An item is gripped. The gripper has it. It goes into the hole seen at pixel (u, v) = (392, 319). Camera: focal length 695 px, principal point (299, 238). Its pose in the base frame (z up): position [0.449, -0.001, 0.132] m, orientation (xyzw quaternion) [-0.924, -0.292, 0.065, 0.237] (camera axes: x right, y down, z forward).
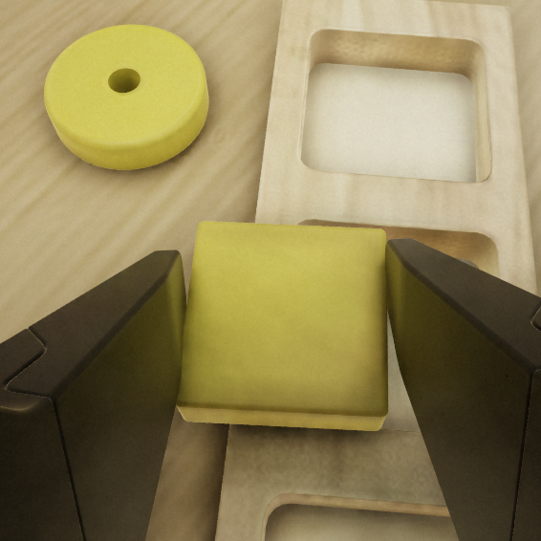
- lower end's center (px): (287, 334)
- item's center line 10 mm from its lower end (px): (286, 311)
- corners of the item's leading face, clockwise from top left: (204, 247), (380, 255), (381, 433), (182, 422)
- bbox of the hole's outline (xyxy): [272, 217, 509, 440]
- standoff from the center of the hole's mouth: 5.8 mm
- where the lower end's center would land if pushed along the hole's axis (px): (287, 345)
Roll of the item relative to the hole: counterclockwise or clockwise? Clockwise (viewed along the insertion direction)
counterclockwise
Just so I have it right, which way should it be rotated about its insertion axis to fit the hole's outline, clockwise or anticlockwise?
Clockwise
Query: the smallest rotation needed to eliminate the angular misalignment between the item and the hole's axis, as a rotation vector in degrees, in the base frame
[0, 1, 0]
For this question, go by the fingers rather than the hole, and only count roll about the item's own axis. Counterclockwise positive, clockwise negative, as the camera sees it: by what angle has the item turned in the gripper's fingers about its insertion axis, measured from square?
-6°
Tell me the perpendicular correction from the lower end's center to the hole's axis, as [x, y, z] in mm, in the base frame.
[12.7, 15.0, 0.0]
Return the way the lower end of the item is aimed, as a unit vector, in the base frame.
[0.01, 0.01, -1.00]
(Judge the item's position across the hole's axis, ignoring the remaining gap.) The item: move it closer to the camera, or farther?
Farther
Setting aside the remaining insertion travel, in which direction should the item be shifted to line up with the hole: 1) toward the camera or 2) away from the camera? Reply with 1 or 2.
2
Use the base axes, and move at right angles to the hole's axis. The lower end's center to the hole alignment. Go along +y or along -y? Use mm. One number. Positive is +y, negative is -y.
15.0
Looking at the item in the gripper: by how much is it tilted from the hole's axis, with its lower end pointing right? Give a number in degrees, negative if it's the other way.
1
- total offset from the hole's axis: 19.7 mm
